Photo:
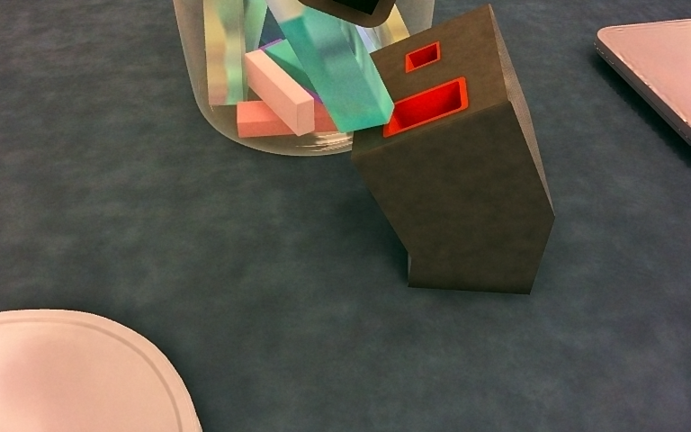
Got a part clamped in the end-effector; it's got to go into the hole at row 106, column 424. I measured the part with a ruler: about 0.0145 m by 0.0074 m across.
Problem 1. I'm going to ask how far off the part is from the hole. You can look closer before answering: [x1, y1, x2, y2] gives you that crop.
[190, 0, 510, 320]
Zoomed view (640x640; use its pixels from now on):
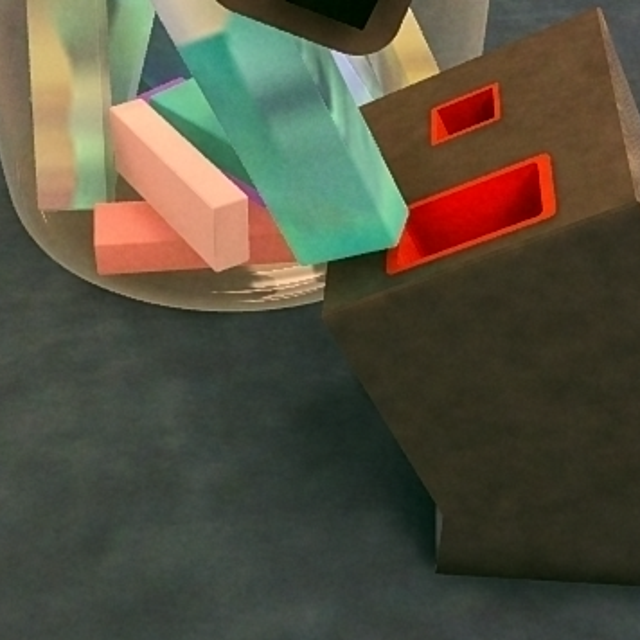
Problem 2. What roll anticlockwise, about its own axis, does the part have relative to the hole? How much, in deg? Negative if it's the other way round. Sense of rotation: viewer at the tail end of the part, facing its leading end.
-12
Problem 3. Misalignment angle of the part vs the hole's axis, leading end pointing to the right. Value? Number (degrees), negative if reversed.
-1
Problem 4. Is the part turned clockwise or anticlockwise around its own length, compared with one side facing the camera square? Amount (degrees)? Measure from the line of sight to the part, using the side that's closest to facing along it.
30 deg clockwise
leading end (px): [355, 241]
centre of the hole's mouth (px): [468, 213]
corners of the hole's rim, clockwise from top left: [399, 213], [537, 160], [543, 214], [397, 267]
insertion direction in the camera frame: [0.45, 0.67, 0.58]
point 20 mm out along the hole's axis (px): [404, 84]
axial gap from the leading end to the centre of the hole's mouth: 3 mm
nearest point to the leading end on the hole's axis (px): [459, 195]
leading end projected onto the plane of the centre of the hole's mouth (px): [364, 257]
